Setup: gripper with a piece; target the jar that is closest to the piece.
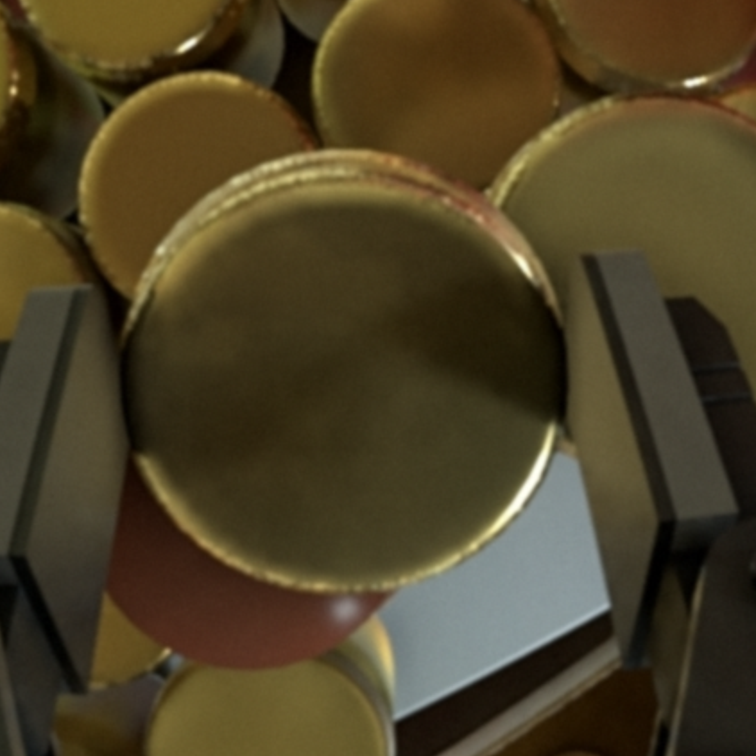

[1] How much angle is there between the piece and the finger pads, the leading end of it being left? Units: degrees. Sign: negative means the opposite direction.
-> 0
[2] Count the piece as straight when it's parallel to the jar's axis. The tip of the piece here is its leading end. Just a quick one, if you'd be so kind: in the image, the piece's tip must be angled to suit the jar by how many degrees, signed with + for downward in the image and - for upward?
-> +17°
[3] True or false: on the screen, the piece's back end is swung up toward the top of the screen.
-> False
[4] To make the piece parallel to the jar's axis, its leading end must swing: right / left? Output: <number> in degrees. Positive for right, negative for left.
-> 2
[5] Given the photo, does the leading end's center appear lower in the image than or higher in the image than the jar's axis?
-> higher
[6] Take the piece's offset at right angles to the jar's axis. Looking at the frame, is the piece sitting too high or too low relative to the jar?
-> Too high
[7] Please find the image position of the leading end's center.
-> [344, 368]
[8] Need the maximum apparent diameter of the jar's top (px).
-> 337
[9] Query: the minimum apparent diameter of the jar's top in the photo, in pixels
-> 321
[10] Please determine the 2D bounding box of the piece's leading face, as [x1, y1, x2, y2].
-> [128, 150, 561, 561]
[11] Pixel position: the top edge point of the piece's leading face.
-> [343, 148]
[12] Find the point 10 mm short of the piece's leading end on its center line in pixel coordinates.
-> [344, 397]
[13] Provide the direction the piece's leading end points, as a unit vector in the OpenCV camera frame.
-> [0.05, -0.20, 0.98]
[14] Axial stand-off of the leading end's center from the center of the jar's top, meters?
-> Can't tell exactly when looking along the axis: about 0.0020 to 0.0180 m. A side view would settle it.
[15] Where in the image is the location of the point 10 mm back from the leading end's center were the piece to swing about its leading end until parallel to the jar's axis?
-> [340, 370]
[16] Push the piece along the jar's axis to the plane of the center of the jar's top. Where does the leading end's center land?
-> [348, 366]
